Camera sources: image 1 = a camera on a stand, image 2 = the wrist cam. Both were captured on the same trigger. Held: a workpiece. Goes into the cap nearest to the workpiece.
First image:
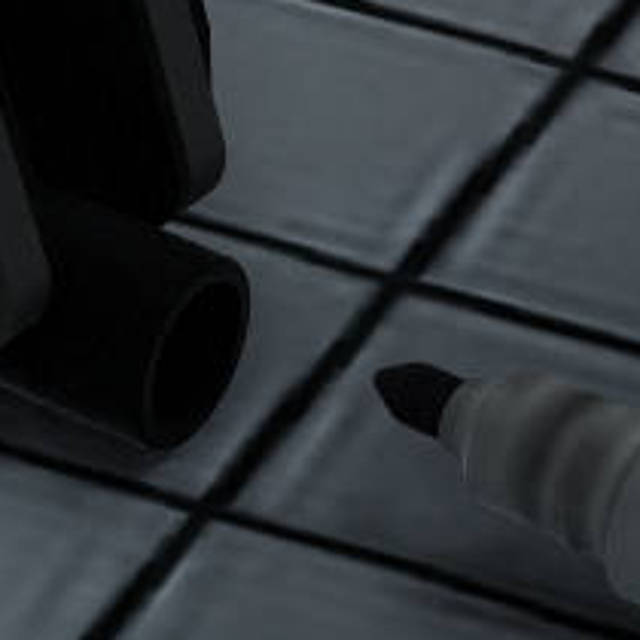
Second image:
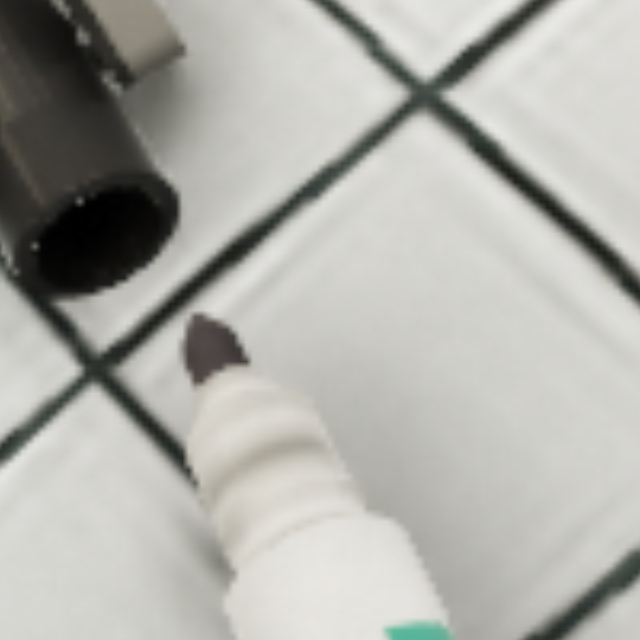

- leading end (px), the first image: (377, 376)
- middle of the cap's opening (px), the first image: (196, 356)
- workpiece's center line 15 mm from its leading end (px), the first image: (540, 449)
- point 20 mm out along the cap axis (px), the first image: (420, 449)
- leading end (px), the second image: (195, 316)
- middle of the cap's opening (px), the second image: (98, 238)
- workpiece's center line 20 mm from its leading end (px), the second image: (285, 508)
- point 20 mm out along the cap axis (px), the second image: (196, 409)
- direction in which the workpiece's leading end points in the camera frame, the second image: [-0.37, -0.86, 0.35]
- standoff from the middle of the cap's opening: 13.5 mm
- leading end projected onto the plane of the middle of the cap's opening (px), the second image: (128, 203)
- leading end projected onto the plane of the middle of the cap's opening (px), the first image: (226, 314)

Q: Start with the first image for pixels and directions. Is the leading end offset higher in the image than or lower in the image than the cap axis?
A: higher

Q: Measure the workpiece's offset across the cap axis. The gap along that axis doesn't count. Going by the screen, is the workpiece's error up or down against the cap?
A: The error is up on the screen.

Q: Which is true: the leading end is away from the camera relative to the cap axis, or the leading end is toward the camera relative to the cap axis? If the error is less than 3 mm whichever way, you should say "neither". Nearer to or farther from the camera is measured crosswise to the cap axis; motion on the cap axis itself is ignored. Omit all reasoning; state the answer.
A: neither

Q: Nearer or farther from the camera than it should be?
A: farther

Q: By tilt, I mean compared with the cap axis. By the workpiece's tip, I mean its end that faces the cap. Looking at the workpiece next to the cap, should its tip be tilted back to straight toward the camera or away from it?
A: Its tip should be tilted back toward the camera.

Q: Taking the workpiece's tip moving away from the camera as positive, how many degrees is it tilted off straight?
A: 4°
